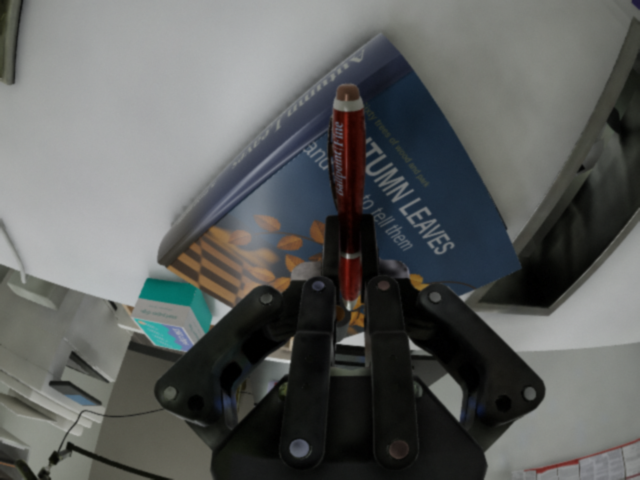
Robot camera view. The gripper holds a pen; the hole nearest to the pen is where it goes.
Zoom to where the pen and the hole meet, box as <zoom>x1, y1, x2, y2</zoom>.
<zoom>270, 250, 370, 350</zoom>
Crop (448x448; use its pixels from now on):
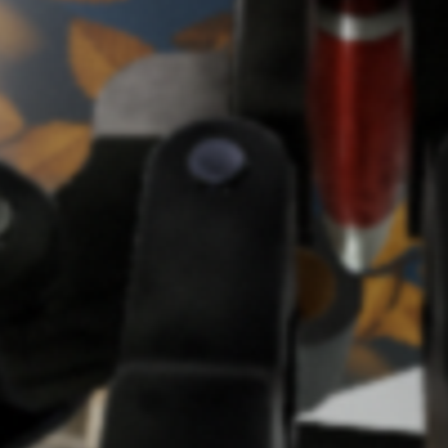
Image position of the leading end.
x=357, y=261
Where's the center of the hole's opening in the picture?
x=292, y=283
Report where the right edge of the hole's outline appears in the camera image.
x=332, y=293
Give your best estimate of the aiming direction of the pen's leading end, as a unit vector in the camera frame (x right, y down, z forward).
[0.07, 0.71, 0.70]
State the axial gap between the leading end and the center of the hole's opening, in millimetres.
11.1
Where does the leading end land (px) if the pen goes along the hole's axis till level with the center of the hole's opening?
x=347, y=299
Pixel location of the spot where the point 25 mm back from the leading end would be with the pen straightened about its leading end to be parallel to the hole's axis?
x=385, y=159
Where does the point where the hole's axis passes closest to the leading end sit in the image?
x=300, y=244
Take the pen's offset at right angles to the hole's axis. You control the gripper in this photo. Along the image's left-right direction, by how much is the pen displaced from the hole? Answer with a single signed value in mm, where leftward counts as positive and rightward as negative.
-8.4 mm
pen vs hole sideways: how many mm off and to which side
8.4 mm, right
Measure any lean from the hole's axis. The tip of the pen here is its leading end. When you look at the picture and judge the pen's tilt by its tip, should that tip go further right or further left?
The tip should go further left.
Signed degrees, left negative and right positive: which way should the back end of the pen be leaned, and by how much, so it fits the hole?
+8°
